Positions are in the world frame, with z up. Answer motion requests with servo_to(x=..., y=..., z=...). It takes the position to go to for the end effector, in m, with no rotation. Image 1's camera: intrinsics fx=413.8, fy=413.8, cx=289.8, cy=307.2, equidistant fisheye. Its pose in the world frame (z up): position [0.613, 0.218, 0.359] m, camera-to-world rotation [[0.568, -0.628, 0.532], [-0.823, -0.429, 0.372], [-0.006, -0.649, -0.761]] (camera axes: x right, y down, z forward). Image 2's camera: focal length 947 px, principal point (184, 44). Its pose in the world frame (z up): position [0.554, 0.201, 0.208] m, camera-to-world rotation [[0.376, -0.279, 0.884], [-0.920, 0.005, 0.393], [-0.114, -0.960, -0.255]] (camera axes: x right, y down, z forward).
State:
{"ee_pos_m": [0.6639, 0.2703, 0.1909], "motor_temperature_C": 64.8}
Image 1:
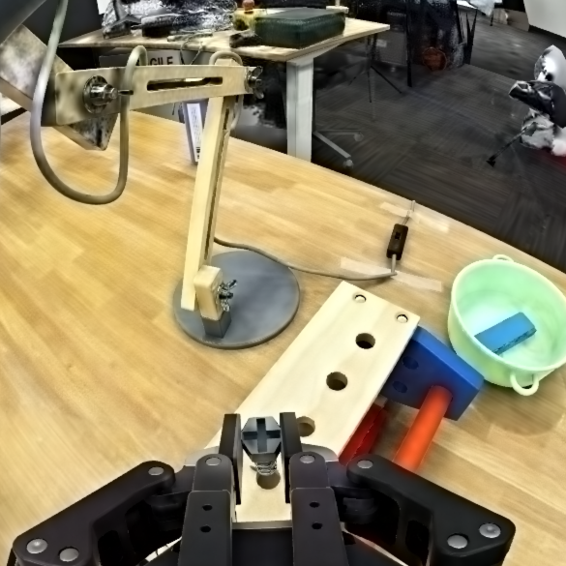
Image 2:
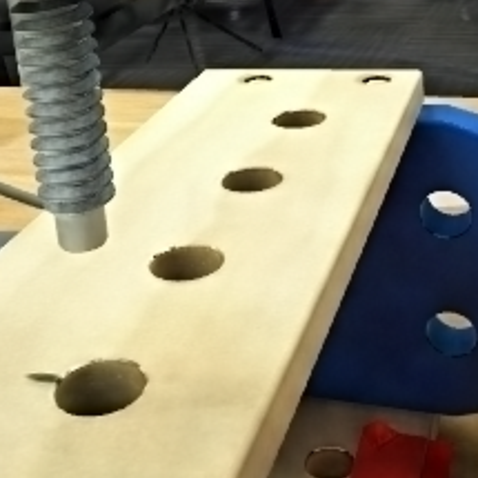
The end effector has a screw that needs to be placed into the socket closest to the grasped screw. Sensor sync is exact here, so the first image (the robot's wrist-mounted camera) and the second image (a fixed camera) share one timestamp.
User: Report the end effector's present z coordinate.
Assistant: 0.1909 m
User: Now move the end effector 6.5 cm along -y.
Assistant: servo_to(x=0.6639, y=0.2053, z=0.1909)
